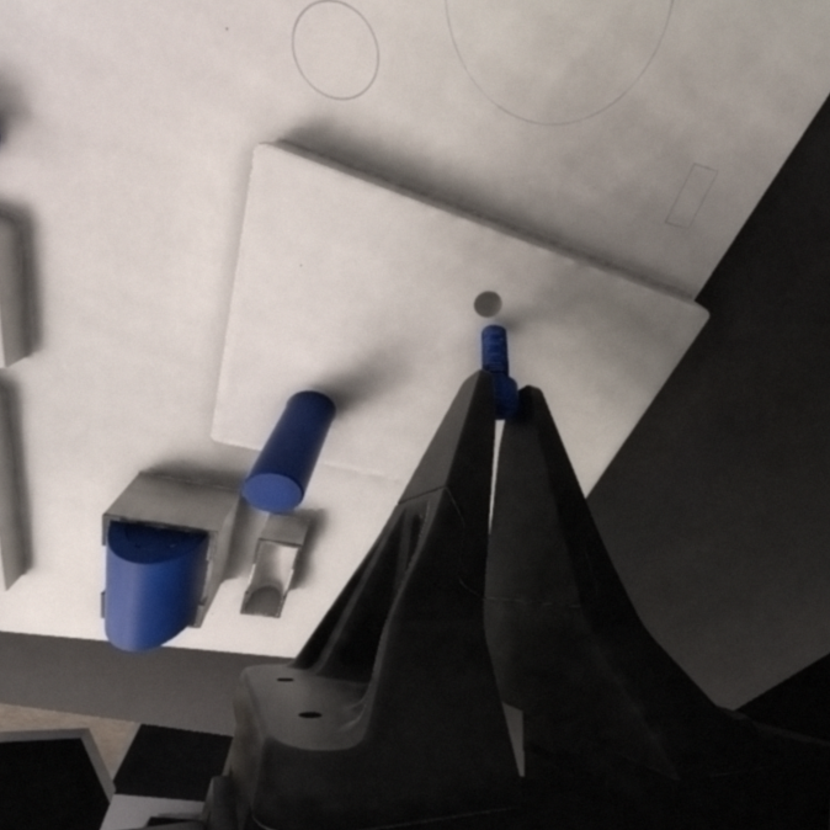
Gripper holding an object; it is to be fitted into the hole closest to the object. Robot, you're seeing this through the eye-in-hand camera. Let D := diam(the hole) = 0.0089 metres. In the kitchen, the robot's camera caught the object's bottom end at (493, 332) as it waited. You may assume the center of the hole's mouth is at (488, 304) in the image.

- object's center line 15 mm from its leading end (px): (495, 370)
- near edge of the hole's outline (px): (484, 292)
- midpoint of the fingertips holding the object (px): (496, 383)
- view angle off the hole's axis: 24°
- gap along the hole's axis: 2.6 mm
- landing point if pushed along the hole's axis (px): (492, 328)
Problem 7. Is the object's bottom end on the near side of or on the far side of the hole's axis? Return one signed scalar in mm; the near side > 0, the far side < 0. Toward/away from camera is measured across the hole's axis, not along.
-8.8
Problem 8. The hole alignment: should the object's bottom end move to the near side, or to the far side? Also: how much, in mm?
8.8 mm to the near side
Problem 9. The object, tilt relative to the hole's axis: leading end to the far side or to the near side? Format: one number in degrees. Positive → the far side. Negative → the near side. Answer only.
-21
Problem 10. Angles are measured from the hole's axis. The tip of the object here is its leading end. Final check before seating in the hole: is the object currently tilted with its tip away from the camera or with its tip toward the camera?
It is tilted with its tip 21° toward the camera.
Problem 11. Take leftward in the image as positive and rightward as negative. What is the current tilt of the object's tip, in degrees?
-10°
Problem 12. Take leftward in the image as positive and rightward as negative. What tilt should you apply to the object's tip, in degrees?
10°
